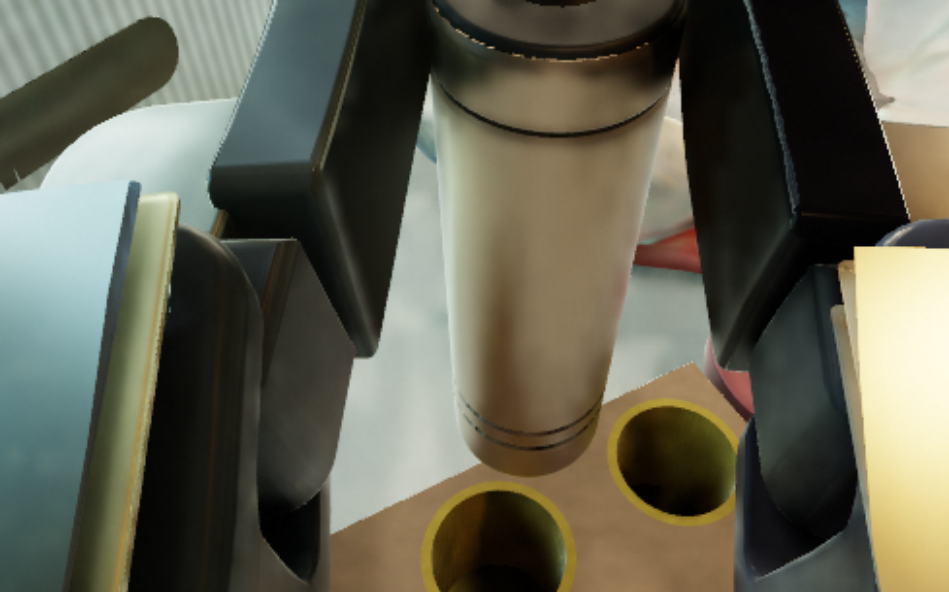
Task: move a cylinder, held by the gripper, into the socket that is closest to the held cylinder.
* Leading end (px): (526, 410)
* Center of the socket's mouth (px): (498, 553)
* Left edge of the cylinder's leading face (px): (455, 406)
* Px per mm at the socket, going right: 5.1
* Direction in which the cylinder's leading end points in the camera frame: [-0.03, 0.67, 0.74]
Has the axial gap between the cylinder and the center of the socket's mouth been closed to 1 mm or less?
No
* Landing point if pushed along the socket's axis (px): (520, 498)
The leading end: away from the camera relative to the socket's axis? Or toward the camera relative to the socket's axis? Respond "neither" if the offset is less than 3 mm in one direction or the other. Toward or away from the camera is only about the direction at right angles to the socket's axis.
Away
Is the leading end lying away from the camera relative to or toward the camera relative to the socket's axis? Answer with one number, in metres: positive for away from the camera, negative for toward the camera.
0.0115
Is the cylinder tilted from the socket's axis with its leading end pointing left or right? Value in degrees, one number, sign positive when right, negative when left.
0
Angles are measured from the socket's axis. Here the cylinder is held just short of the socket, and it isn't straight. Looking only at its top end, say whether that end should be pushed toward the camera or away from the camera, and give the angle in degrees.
Away from the camera, 6°
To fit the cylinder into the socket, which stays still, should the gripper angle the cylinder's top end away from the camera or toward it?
Angle the top end 6 degrees away from the camera.
